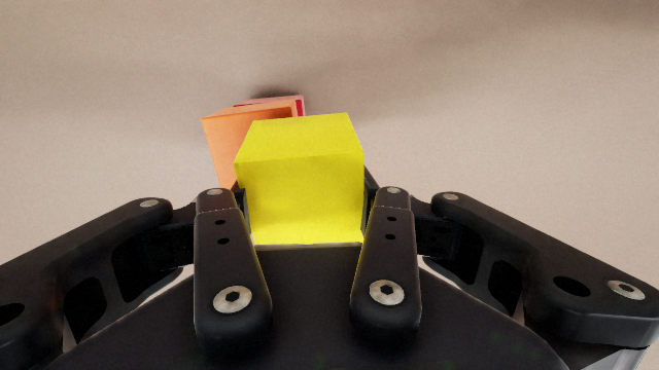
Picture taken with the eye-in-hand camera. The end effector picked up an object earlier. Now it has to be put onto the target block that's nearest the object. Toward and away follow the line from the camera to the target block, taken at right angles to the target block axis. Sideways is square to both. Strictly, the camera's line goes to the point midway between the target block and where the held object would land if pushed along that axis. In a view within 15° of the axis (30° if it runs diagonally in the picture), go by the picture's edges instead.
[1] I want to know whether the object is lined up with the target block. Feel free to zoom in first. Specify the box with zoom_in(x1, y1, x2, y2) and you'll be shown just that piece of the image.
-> zoom_in(140, 0, 450, 310)
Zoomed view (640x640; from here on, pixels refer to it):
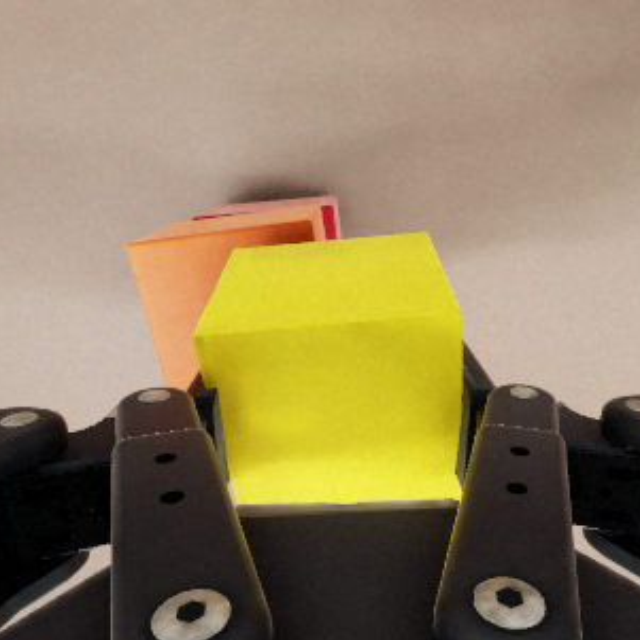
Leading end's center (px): x=341, y=327
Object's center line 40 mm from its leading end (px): x=342, y=409
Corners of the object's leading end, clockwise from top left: x=232, y=248, x=428, y=230, x=433, y=393, x=267, y=409
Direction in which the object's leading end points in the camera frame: [-0.07, -0.52, 0.85]
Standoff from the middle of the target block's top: 6.2 mm
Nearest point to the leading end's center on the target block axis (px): x=234, y=327
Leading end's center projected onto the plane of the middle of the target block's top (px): x=342, y=320

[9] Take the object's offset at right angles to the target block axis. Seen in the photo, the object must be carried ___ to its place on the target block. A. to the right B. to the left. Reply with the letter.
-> B

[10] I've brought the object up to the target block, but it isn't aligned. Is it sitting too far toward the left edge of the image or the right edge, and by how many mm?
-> The right edge, 26.7 mm

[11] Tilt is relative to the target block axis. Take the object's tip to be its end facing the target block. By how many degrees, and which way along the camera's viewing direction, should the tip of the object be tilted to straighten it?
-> 9° away from the camera

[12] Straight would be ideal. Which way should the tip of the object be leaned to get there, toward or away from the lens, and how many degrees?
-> Away from the lens, 9°

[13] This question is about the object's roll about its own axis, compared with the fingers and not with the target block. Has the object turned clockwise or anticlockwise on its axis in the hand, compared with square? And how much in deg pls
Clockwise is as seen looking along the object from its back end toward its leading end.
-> Anticlockwise, 6°

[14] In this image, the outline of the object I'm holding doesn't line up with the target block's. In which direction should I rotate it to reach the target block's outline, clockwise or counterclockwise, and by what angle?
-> Counterclockwise, 3°.

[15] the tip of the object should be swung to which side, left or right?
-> right

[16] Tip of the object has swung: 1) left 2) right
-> 1
